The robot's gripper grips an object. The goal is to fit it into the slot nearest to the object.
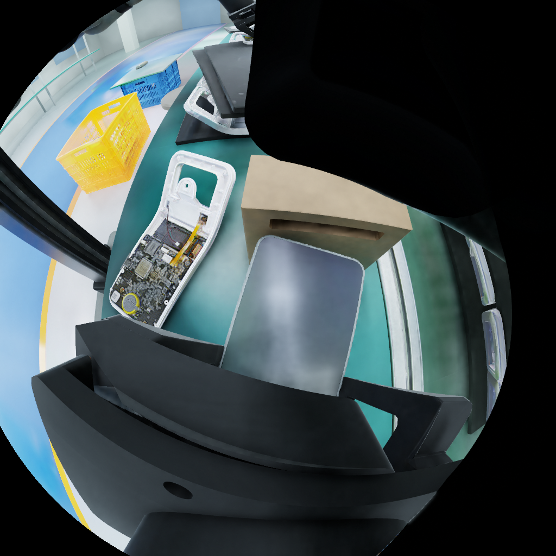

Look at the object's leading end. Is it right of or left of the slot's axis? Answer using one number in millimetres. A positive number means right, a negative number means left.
-10.3

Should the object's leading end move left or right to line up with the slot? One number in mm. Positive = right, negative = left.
10.3

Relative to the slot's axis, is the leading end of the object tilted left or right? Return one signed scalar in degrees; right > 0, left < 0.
12

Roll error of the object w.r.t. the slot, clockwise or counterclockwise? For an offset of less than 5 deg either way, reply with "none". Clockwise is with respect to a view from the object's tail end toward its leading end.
none

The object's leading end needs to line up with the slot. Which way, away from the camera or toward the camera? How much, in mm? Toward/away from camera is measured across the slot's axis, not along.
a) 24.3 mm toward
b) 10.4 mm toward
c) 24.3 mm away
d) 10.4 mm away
b

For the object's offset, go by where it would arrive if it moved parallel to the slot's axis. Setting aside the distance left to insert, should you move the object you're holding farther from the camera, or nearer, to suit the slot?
Nearer

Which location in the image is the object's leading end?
x=314, y=249

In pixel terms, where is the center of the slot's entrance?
x=329, y=229

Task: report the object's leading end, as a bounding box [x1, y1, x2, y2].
[266, 232, 361, 264]

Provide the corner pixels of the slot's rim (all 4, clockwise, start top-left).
x=269, y=218, x=385, y=232, x=377, y=240, x=269, y=228

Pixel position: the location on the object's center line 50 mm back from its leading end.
x=295, y=323

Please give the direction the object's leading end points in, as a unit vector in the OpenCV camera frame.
[0.26, -0.92, 0.28]

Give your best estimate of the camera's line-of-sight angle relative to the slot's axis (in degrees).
59 deg

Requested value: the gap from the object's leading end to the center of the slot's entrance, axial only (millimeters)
8.3 mm

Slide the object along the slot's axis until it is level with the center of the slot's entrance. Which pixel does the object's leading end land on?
x=313, y=237

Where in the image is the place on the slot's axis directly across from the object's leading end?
x=330, y=241
